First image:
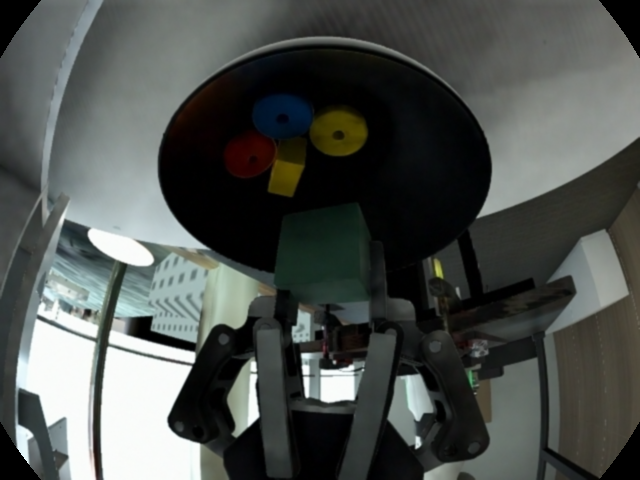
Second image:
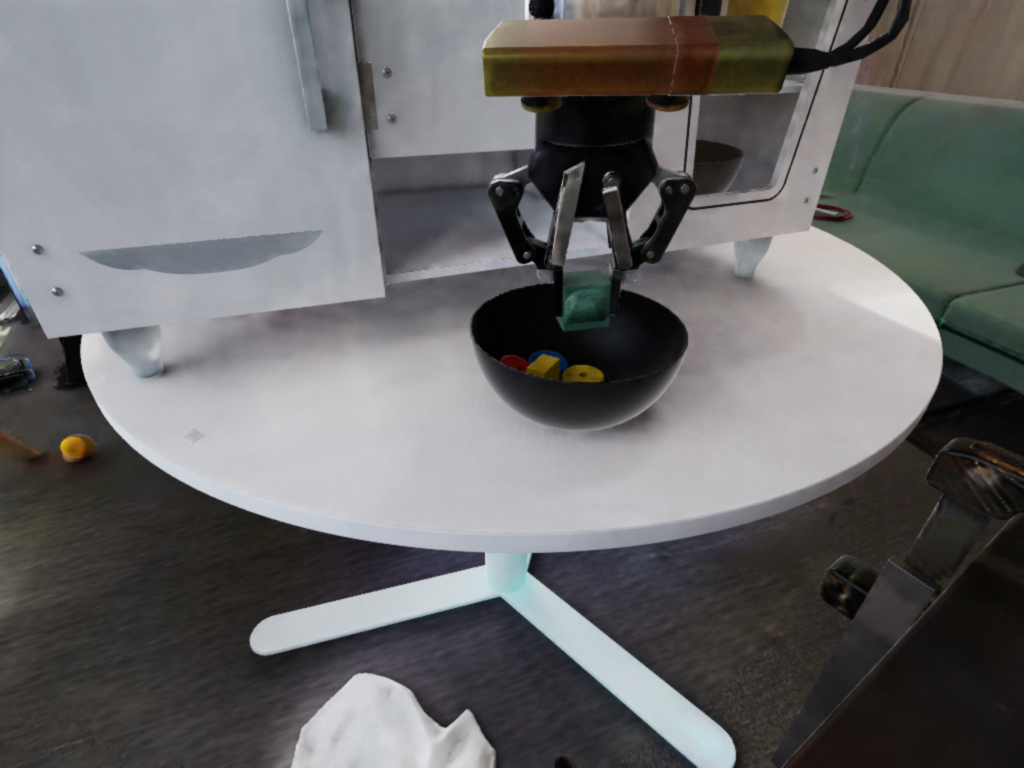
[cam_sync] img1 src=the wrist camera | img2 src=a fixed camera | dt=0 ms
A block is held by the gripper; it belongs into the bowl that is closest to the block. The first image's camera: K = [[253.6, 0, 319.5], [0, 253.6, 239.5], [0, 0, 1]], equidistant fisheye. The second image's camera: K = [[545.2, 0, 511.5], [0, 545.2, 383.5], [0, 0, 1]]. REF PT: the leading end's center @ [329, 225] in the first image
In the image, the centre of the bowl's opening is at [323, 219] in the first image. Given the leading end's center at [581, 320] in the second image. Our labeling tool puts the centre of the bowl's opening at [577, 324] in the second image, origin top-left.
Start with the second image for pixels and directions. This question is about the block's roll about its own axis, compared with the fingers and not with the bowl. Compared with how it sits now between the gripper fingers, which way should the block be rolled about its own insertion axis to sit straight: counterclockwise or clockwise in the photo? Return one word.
clockwise
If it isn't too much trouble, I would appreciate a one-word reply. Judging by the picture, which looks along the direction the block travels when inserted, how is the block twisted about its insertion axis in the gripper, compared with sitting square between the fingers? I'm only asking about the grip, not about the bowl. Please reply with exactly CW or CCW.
CCW
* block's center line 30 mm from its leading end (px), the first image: [326, 282]
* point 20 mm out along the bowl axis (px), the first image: [323, 254]
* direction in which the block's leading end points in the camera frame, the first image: [0.06, -0.86, 0.50]
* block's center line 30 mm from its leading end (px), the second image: [582, 285]
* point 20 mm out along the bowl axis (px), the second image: [579, 301]
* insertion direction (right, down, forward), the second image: [-0.01, 0.84, 0.55]
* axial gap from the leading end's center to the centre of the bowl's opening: 3.8 mm
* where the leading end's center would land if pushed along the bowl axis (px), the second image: [580, 325]
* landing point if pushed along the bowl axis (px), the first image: [329, 219]
